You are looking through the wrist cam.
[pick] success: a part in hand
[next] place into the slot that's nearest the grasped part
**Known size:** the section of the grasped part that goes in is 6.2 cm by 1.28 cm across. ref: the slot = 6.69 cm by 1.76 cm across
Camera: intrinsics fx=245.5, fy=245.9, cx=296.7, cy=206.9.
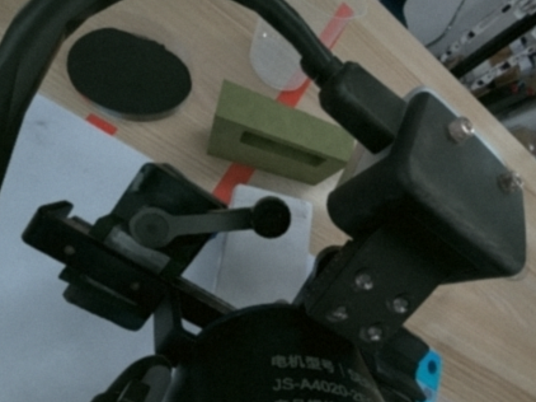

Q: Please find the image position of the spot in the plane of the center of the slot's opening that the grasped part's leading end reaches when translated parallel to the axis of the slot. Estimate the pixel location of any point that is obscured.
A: [281, 157]
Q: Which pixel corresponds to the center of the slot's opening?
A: [284, 150]
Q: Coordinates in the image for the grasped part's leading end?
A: [275, 194]
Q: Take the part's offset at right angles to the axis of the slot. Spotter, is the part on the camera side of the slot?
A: No
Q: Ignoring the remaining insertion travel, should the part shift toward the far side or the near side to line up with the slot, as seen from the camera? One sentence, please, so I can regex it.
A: It should shift toward the near side.
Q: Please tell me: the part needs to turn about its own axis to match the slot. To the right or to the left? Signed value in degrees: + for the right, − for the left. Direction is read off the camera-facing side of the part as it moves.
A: 0
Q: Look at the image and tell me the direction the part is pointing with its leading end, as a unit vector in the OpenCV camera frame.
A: [0.11, -0.95, 0.29]
